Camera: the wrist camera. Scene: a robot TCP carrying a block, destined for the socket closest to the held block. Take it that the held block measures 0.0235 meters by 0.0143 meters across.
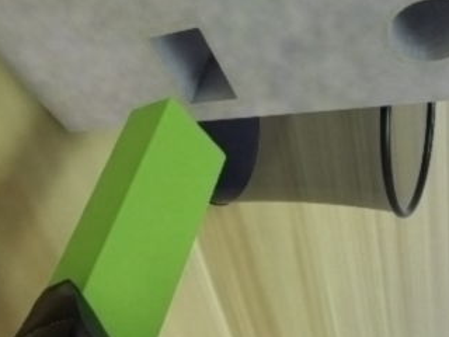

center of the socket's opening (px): [193, 69]
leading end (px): [180, 132]
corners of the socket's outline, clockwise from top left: [146, 38], [198, 27], [237, 98], [189, 104]
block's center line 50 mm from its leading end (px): [104, 310]
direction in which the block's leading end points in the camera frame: [0.37, -0.86, 0.35]
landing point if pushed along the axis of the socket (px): [200, 82]
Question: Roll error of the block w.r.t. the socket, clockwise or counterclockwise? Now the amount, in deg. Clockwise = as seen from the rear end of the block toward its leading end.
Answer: counterclockwise, 11 degrees
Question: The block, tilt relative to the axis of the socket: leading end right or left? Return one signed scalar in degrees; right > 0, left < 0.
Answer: 0
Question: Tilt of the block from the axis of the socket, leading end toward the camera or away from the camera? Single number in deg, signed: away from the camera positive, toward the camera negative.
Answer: 1
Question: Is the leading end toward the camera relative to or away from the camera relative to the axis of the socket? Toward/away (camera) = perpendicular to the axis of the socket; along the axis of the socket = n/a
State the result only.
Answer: away
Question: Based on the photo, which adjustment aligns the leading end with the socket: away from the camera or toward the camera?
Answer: toward
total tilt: 1 degree
